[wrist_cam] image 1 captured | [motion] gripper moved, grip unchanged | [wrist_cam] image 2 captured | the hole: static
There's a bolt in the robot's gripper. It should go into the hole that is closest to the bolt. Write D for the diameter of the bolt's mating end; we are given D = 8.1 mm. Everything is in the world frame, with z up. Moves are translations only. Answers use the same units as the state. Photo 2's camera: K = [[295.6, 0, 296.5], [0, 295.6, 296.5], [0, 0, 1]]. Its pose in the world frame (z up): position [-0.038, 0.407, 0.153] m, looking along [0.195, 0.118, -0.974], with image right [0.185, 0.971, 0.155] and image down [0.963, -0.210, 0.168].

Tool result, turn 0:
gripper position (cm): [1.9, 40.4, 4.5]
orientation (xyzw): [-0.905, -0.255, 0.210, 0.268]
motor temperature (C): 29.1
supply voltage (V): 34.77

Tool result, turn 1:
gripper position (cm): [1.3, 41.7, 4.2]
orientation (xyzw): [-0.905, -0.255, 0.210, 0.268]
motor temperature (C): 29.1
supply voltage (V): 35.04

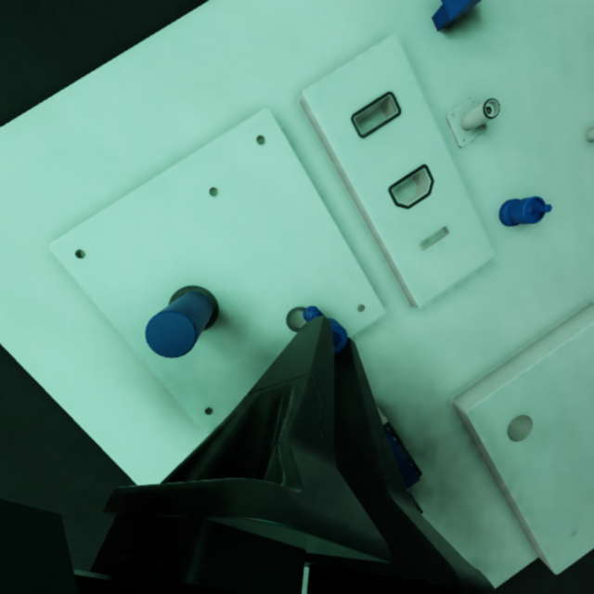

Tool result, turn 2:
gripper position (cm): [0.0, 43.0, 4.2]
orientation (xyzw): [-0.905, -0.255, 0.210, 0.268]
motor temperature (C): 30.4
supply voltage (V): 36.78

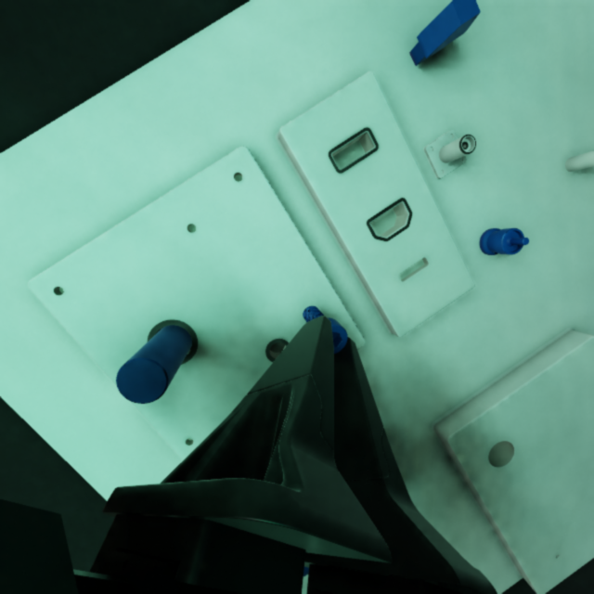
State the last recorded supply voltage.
36.78 V
